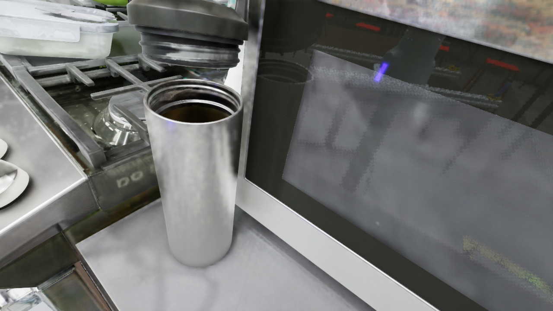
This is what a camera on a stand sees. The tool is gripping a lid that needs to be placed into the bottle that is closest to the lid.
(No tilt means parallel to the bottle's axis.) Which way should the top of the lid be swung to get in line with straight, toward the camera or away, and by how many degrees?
Toward the camera, 14°
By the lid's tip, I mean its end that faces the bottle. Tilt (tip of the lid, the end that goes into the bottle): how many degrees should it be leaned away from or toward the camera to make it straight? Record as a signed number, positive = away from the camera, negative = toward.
14°
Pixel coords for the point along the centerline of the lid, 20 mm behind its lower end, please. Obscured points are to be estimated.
(192, 31)
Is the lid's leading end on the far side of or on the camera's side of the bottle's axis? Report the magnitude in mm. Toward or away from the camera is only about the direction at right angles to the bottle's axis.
0.6 mm to the far side
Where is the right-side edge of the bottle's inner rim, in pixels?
(240, 99)
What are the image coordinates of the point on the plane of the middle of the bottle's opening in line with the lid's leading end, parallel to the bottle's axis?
(194, 98)
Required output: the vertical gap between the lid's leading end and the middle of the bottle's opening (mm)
27.8
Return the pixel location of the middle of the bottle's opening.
(195, 98)
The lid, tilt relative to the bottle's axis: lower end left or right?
left
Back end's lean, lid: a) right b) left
a
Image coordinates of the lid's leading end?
(192, 62)
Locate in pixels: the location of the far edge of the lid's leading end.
(192, 58)
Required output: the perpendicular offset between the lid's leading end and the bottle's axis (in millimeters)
1.1
